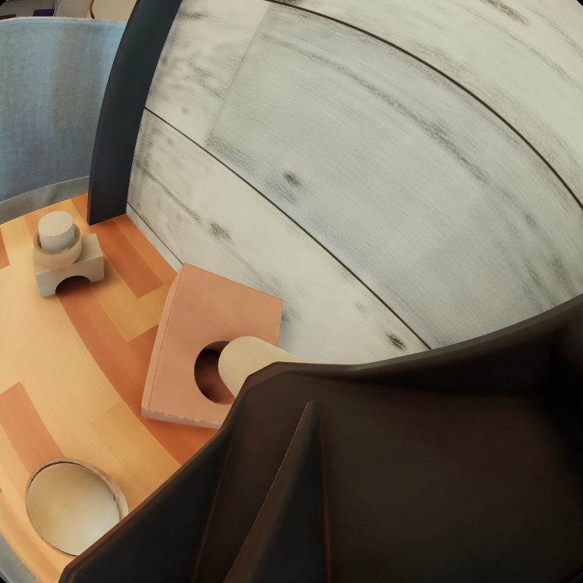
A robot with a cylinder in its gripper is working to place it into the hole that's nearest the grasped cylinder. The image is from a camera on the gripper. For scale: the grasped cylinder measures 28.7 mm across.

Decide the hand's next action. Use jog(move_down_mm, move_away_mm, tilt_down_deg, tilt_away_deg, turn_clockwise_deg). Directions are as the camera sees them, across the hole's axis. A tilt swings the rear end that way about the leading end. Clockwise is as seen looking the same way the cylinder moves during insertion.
jog(1.5, -8.1, -18, 12, 0)
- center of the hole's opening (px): [225, 372]
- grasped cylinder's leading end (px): [246, 364]
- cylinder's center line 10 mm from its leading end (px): [252, 369]
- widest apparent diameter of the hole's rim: 65 px
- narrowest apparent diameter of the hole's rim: 59 px
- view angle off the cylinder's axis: 23°
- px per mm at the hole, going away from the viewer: 1.8
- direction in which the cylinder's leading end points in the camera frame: [-0.44, -0.01, 0.90]
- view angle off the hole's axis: 22°
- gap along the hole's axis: 0.0096 m
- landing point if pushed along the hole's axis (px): [238, 366]
